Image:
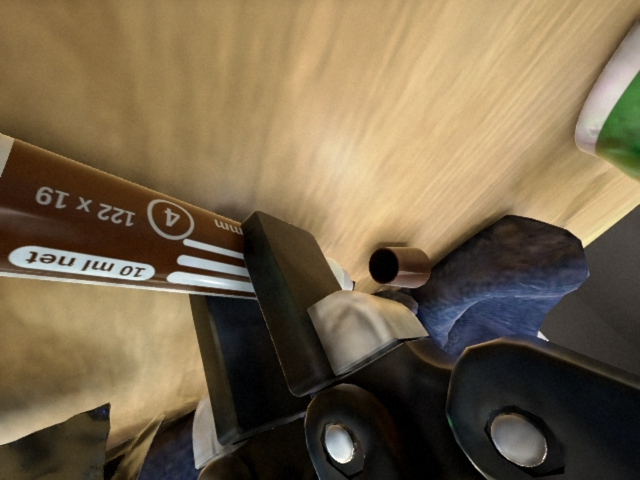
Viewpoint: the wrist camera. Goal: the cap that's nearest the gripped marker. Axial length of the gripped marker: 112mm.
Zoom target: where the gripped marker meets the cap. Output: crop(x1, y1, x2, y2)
crop(280, 240, 410, 370)
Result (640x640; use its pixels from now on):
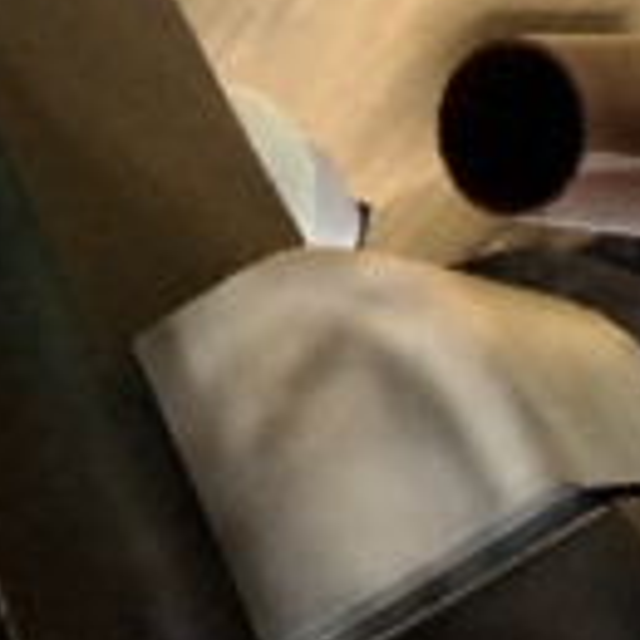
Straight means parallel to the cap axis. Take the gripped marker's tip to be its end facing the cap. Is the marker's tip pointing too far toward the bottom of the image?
Yes
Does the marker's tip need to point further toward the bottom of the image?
No
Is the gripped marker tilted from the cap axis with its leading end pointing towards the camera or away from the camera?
away
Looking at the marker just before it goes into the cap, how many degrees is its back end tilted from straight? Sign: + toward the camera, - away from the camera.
+11°
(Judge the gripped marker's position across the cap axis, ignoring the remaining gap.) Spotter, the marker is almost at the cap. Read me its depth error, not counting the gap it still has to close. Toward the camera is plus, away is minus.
-7.0 mm
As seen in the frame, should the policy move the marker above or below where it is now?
Above
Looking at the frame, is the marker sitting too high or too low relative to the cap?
Too low
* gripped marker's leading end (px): (365, 228)
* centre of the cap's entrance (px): (507, 127)
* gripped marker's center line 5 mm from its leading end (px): (334, 221)
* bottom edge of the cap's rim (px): (509, 211)
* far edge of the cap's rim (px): (440, 128)
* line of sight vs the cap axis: 35°
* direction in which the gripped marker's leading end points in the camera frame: [0.58, 0.25, 0.77]
